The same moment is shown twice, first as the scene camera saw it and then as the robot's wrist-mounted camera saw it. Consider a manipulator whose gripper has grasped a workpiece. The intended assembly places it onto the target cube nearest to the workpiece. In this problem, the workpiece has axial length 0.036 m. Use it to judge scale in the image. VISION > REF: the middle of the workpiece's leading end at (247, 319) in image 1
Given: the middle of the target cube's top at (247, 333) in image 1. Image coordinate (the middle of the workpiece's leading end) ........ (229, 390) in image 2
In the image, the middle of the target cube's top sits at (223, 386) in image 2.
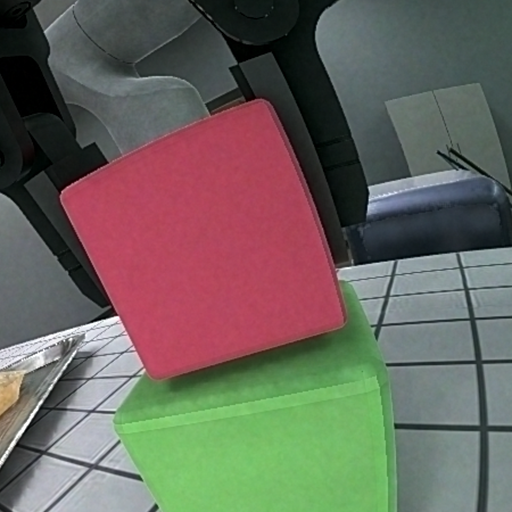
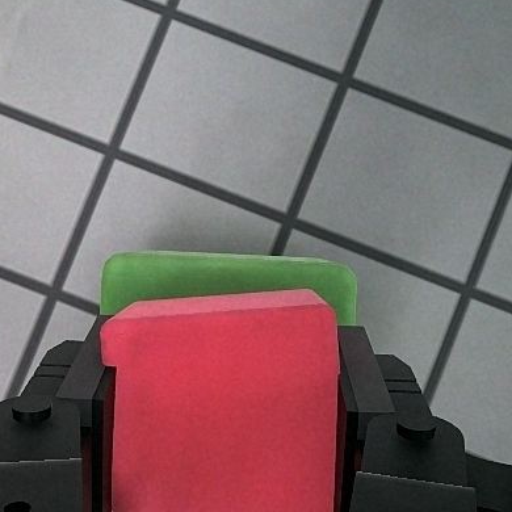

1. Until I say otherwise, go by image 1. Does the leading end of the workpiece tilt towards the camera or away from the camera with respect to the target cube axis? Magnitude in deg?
away, 1 degree
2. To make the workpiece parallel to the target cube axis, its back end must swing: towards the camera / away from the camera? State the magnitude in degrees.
away, 1 degree
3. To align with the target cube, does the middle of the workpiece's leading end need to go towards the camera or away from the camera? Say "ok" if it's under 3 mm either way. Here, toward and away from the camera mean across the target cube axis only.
ok
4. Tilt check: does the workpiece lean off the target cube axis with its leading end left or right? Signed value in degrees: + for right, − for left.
0
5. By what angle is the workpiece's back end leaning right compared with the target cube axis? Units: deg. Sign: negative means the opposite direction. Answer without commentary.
0
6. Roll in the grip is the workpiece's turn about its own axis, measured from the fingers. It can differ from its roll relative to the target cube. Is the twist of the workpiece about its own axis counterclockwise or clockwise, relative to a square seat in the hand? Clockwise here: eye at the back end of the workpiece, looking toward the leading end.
counterclockwise
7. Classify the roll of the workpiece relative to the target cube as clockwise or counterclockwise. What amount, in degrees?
counterclockwise, 7 degrees
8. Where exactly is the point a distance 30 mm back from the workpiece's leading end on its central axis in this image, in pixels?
(188, 179)
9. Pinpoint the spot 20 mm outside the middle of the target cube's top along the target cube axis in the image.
(211, 242)
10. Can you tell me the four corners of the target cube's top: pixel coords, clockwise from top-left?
(178, 321), (345, 274), (381, 362), (106, 416)
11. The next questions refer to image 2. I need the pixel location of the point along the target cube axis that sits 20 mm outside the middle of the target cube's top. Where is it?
(221, 405)
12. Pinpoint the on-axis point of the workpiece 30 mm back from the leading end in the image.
(226, 426)
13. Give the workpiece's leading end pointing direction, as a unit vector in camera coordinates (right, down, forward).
[0.00, 0.03, 1.00]
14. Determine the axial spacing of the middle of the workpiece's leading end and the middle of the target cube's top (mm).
2.9 mm
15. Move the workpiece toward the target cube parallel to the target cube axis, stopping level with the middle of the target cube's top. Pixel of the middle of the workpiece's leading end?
(229, 388)
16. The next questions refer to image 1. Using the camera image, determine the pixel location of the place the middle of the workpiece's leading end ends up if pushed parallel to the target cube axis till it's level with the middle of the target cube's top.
(252, 332)
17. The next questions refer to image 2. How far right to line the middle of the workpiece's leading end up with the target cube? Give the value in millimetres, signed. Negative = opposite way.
-1.1
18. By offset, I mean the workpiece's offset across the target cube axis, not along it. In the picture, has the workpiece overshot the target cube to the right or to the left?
It has overshot to the right.
